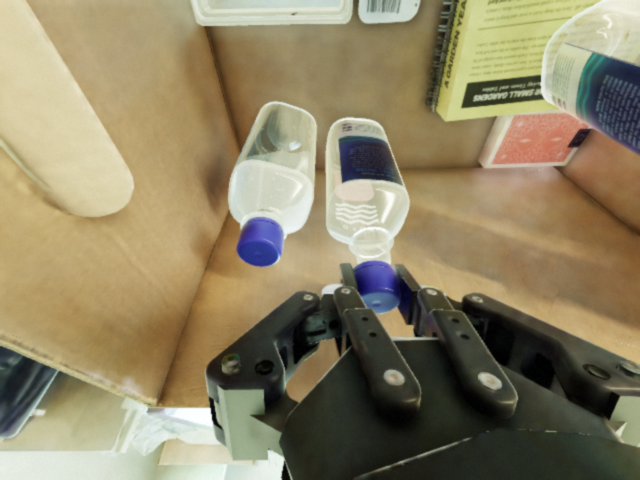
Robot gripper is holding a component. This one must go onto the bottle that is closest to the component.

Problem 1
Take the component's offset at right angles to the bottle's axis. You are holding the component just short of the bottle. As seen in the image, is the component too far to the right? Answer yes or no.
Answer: No
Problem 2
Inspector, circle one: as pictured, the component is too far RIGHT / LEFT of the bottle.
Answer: Left
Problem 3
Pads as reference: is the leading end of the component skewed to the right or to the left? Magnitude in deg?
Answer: 0°
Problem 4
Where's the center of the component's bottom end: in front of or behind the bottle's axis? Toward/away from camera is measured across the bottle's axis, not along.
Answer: in front
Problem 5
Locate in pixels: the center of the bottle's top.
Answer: (374, 263)
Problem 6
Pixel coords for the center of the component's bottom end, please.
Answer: (371, 273)
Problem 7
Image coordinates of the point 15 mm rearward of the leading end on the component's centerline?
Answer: (374, 293)
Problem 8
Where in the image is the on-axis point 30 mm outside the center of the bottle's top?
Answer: (380, 301)
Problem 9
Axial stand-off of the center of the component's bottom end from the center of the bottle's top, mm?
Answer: 13.3 mm
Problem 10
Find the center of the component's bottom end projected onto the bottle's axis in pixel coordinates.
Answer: (377, 279)
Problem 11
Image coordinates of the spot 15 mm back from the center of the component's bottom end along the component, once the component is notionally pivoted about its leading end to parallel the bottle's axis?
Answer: (375, 294)
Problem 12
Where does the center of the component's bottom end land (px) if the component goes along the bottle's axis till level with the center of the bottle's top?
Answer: (369, 257)
